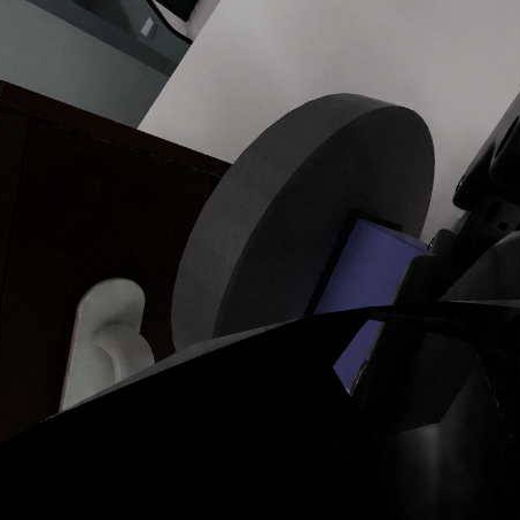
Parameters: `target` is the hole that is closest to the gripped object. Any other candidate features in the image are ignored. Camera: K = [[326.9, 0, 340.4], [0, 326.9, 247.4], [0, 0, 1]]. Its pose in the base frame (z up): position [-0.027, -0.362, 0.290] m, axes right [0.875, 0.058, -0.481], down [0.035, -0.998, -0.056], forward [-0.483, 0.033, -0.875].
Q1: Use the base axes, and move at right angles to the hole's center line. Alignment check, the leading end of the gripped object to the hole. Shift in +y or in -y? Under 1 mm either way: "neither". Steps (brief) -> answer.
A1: Move down in the image ≈ -1.3 mm, along [-0.39, -0.89, 0.25]
Move away from the camera ≈ -4.0 mm, along [-0.10, -0.23, -0.97]
y: -1.3 × -0.89 + -4.0 × -0.23 = 2.1 mm
Answer: +y
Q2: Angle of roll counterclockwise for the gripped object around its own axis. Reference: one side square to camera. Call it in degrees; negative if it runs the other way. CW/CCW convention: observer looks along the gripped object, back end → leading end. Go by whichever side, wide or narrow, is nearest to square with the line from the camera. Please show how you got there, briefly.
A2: Across its leading end, its midline runs from (334, 336) to (387, 227)
Square to the camera, that would run from (326, 337) to (392, 231)
So it's rolled about 15° counterclockwise
Answer: 15
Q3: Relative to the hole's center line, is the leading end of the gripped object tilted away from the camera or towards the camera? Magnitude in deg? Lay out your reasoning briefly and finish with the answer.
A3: Leading end at (359, 283)
10 mm back along its center line: (376, 294)
If it were straight, that would be at (377, 293)
The difference has a component of 0.1 px towards the camera
At about 0.67 px/mm, that's 0.1 / 0.67 = 0.1 mm
Its back end leans asin(0.1 / 10) = 1° that way, so its leading end points away from the camera
Answer: away, 1°
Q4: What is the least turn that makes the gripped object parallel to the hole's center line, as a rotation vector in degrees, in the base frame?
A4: [1, 1, 1]
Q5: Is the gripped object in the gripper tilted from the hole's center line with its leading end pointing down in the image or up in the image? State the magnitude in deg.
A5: up, 1°
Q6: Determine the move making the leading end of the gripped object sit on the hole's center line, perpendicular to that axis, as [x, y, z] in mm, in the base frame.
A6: [0.9, 2.0, 3.5]
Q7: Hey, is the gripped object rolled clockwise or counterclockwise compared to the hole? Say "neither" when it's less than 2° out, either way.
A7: neither
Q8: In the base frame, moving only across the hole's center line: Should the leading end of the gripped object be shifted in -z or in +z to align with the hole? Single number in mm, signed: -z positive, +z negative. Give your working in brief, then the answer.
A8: Move down in the image ≈ -1.3 mm, along [-0.39, -0.89, 0.25]
Move away from the camera ≈ -4.0 mm, along [-0.10, -0.23, -0.97]
z: -1.3 × 0.25 + -4.0 × -0.97 = 3.6 mm
Answer: -3.6
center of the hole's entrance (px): (354, 277)
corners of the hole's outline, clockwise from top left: (351, 207), (403, 226), (356, 323), (289, 345)
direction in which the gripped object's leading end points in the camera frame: [-0.76, -0.44, 0.48]
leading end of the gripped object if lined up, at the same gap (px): (358, 279)
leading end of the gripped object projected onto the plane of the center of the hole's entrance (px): (356, 281)
